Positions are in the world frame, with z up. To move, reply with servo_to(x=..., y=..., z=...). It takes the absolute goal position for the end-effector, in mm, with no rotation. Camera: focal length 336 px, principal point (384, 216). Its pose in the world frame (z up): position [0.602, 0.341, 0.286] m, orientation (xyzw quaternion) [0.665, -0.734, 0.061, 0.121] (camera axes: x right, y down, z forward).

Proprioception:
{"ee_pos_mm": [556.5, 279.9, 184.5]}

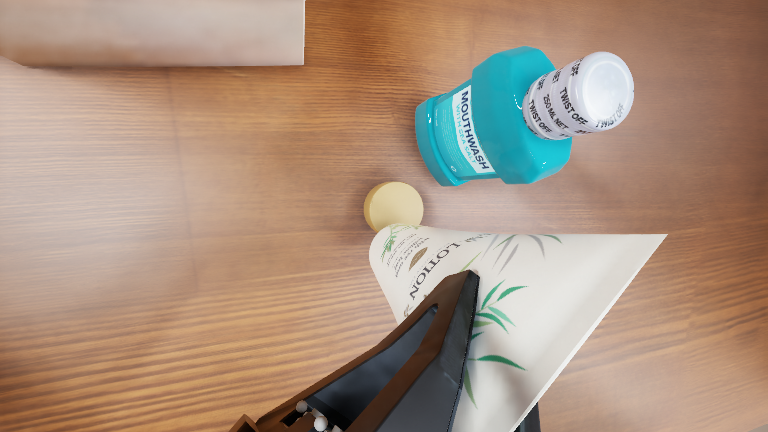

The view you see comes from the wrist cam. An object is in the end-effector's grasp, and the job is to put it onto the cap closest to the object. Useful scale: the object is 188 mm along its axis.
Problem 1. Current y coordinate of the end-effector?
279.9 mm
